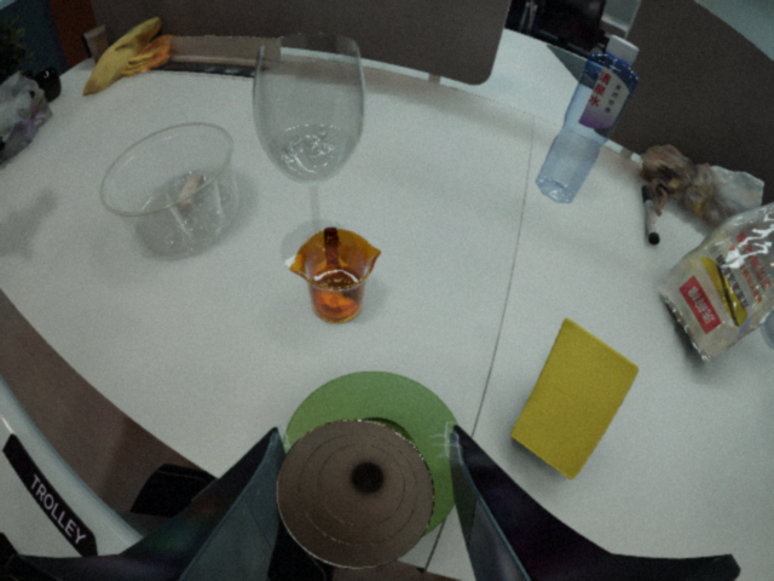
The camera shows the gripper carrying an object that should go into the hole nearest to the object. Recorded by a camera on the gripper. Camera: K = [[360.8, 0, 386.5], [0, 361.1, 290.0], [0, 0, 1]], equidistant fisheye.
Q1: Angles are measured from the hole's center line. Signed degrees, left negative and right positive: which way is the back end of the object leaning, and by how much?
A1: -7°
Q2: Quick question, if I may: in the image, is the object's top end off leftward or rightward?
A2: It is off 7° leftward.
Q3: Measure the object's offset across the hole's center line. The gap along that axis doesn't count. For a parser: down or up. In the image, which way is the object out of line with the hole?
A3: down
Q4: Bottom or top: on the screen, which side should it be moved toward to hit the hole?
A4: top
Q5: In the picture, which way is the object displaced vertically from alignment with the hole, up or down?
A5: Down
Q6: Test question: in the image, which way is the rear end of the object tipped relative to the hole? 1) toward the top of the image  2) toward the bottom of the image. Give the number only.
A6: 2
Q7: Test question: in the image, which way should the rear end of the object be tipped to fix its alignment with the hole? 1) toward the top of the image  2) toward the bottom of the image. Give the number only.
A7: 1
